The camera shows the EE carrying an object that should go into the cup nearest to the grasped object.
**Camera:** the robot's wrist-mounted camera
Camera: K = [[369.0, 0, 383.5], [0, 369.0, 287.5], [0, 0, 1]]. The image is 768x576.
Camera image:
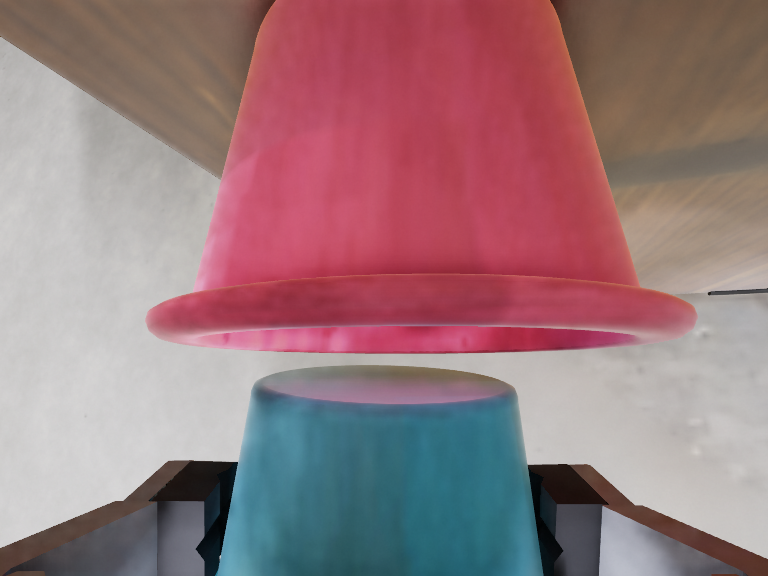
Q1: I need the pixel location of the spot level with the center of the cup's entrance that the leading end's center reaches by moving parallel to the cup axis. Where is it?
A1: (384, 352)
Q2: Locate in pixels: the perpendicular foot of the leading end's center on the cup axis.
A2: (408, 384)
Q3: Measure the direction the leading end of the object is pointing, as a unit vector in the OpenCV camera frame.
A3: [0.02, -1.00, 0.10]
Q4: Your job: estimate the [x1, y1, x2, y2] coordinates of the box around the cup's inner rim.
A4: [198, 327, 635, 352]
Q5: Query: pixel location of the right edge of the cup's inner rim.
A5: (601, 346)
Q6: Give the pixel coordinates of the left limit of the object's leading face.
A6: (260, 375)
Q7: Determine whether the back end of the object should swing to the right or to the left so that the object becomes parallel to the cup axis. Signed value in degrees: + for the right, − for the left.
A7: 1
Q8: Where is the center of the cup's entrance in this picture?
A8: (408, 346)
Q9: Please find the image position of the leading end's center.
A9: (384, 378)
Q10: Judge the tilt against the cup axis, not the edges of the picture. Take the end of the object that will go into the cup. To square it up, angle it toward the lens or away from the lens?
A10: Away from the lens
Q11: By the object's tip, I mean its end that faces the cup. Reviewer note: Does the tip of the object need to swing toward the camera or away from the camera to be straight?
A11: The tip needs to swing 6° away from the camera.
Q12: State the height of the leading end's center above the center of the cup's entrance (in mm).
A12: 5.8
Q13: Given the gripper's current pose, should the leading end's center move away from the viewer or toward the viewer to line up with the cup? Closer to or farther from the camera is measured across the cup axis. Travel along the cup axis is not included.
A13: toward
